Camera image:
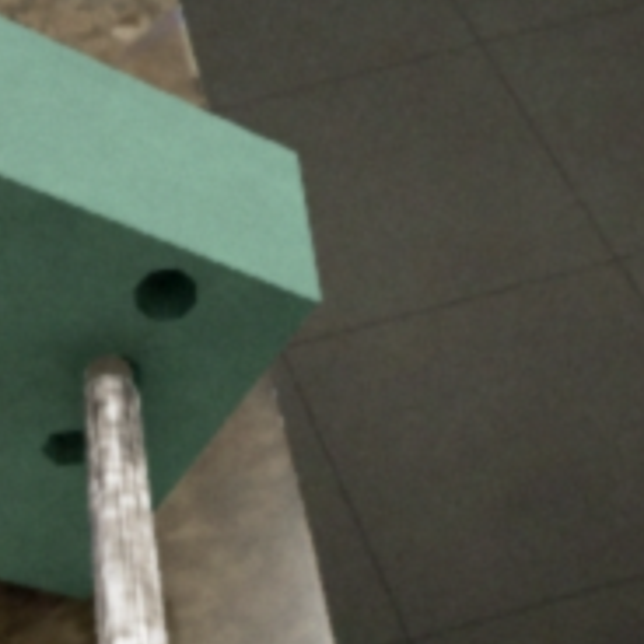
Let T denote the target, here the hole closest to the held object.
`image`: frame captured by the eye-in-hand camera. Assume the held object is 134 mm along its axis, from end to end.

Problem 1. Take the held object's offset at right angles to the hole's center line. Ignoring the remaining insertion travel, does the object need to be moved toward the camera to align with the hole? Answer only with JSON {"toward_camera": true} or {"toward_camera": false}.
{"toward_camera": false}
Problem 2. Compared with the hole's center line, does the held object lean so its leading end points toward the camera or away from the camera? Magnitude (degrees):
0 degrees
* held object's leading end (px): (107, 368)
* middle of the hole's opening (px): (113, 378)
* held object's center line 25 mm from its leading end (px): (117, 477)
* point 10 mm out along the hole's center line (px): (116, 418)
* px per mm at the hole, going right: 5.3
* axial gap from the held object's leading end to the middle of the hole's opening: 4 mm
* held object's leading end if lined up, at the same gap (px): (114, 395)
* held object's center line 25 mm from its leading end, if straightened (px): (115, 477)
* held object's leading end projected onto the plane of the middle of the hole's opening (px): (106, 350)
